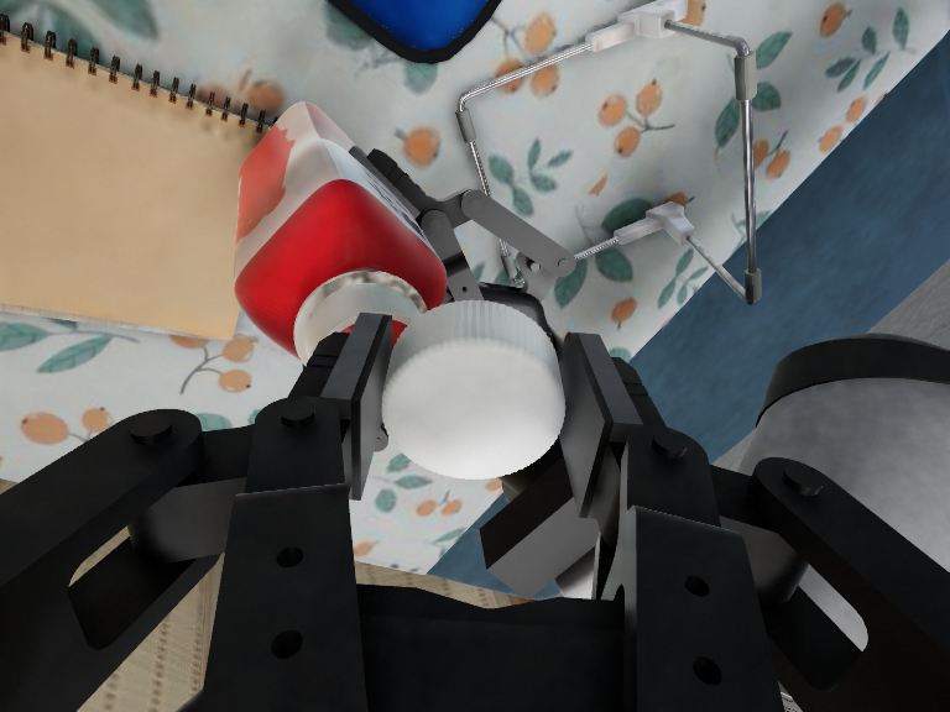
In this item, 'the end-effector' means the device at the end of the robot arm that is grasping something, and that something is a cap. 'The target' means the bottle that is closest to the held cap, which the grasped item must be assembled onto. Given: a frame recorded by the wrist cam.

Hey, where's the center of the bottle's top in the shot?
(375, 364)
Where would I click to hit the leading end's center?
(473, 373)
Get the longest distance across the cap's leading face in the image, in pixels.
168 px
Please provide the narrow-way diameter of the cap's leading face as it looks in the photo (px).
136 px
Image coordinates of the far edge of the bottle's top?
(396, 404)
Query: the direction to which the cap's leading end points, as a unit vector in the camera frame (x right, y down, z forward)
[0.01, -0.57, 0.82]
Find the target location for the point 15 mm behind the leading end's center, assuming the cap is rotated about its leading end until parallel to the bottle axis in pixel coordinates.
(496, 412)
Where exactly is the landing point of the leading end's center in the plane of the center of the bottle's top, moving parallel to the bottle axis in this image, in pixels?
(444, 322)
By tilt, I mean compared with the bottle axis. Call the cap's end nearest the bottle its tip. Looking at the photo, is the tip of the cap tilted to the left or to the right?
To the right.
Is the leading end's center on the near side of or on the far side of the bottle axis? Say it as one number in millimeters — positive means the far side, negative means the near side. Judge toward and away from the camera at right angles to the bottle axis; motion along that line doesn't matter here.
-3.3
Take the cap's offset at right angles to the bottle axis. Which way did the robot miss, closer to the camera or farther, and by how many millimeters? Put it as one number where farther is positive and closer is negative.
-3.3 mm
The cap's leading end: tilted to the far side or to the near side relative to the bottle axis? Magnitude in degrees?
Far side, 8 degrees
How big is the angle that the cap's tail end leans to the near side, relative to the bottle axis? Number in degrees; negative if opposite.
8
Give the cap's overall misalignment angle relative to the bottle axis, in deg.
21 degrees
